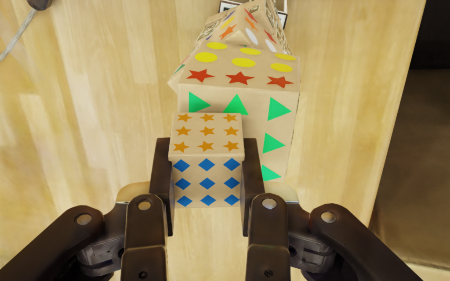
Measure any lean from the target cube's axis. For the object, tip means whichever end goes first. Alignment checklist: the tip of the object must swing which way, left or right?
right

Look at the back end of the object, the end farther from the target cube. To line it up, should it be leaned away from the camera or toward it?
Toward it

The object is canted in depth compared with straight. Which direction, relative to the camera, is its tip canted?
Toward the camera

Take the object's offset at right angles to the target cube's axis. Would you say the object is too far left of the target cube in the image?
Yes

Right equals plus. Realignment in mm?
12.0 mm

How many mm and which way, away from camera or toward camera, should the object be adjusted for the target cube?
1.6 mm away from the camera.
